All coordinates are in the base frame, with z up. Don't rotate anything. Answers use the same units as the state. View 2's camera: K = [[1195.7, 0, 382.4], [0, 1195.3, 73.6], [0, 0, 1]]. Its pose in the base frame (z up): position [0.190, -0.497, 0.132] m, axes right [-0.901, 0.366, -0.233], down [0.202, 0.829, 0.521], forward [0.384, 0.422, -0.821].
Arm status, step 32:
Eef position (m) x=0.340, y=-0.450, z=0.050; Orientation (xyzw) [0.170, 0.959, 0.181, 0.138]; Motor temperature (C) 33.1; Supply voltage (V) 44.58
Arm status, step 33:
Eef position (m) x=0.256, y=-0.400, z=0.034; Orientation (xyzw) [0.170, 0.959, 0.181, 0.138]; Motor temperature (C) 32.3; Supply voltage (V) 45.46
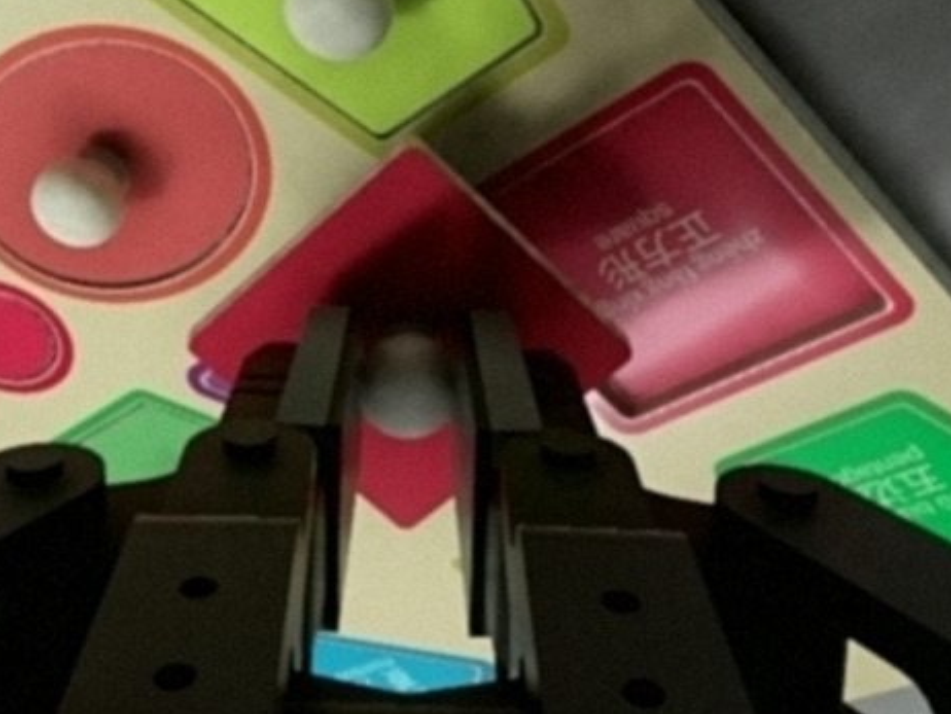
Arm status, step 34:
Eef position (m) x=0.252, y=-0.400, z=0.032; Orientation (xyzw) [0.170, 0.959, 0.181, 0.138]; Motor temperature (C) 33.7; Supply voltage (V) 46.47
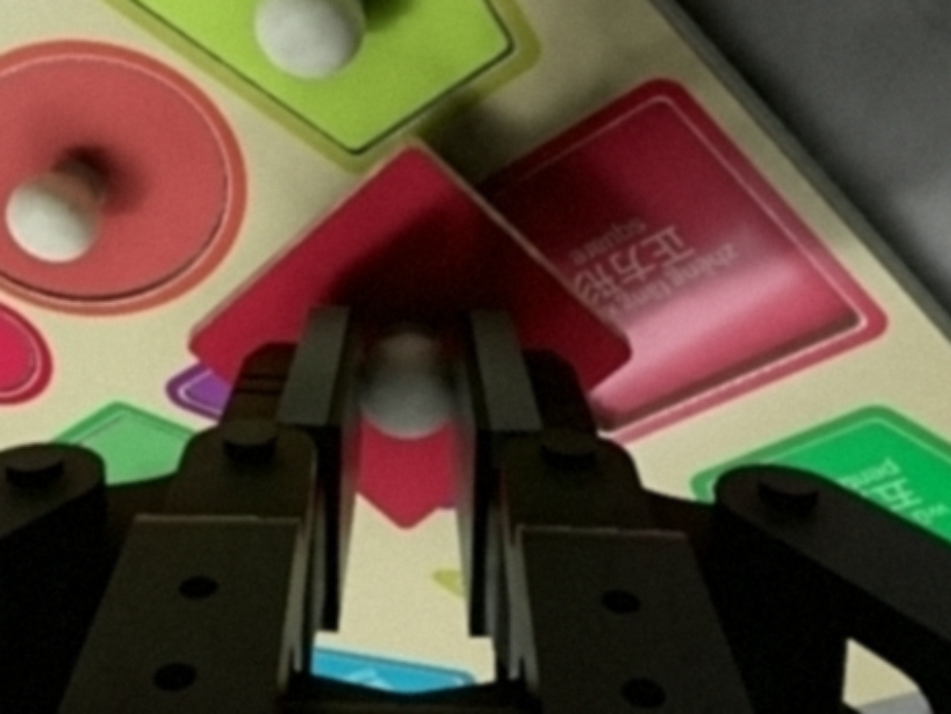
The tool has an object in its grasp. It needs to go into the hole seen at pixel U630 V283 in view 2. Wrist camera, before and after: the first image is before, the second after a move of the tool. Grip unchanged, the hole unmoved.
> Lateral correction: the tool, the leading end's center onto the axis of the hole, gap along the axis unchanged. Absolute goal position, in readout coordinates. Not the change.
x=0.225, y=-0.393, z=0.032
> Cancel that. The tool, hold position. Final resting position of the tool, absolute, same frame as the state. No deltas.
x=0.252, y=-0.400, z=0.032
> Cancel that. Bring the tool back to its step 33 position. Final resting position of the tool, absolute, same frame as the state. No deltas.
x=0.256, y=-0.400, z=0.034
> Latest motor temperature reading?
33.7 C
